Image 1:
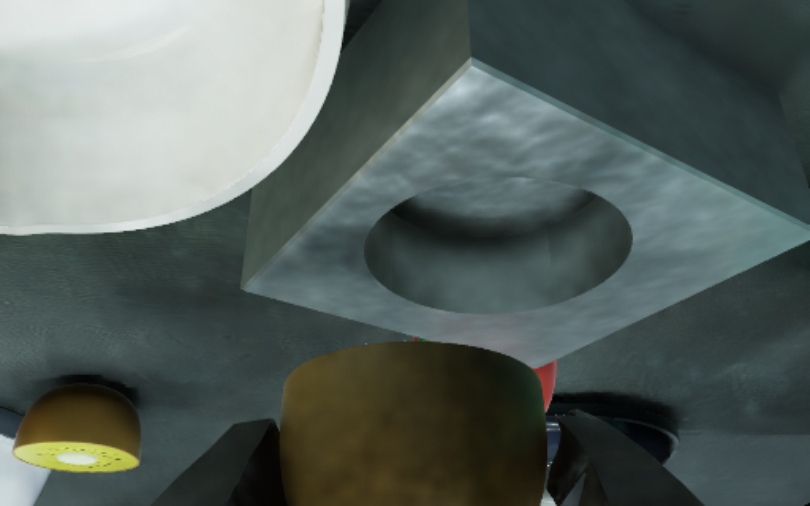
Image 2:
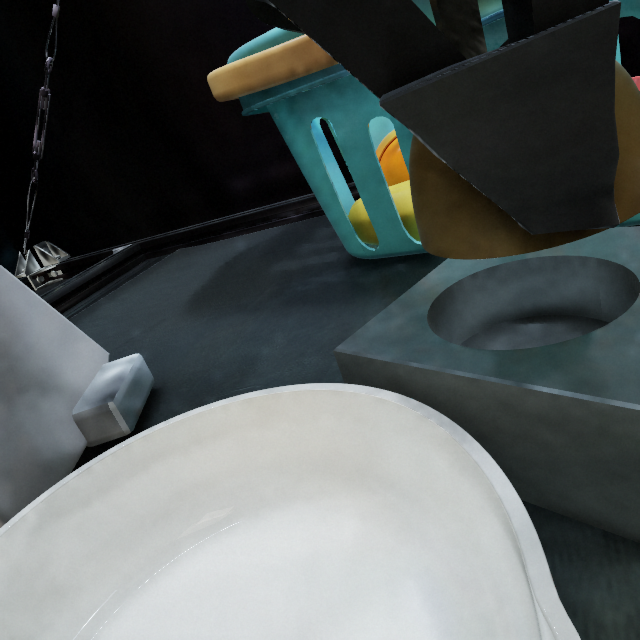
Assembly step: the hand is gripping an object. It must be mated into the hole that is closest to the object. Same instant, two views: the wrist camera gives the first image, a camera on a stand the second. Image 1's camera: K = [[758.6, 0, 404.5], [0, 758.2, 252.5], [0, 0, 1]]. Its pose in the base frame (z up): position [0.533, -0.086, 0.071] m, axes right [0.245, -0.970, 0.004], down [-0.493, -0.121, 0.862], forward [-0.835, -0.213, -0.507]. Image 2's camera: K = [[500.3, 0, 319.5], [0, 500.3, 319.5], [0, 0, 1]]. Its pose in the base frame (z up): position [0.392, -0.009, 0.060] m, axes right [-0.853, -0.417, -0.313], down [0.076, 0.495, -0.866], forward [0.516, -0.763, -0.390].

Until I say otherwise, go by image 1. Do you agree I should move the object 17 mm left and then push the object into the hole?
Not yet. That move goes the wrong way. Move the object 17 mm right. Then slide it straight in.
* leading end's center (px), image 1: (410, 390)
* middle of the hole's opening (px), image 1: (494, 256)
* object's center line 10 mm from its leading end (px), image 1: (411, 444)
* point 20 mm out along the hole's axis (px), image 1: (501, 350)
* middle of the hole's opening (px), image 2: (524, 297)
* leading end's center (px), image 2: (529, 217)
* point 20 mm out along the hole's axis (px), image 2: (512, 225)
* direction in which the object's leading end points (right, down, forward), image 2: [0.32, 0.87, 0.38]
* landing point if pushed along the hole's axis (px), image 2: (546, 324)
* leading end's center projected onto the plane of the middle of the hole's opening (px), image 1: (409, 262)
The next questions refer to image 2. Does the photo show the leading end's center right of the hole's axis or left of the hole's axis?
right
